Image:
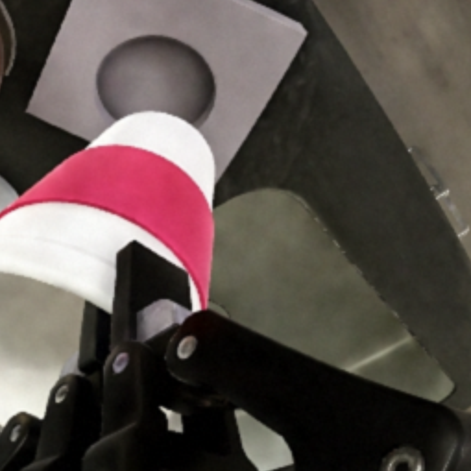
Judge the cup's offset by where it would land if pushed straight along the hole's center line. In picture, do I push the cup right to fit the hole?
No
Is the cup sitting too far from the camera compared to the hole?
Yes
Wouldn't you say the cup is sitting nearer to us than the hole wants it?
No
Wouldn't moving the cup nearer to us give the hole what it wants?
Yes
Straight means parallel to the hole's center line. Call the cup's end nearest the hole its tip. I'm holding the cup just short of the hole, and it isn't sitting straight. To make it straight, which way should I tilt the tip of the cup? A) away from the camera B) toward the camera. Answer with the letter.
B
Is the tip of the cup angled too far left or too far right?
Too far right
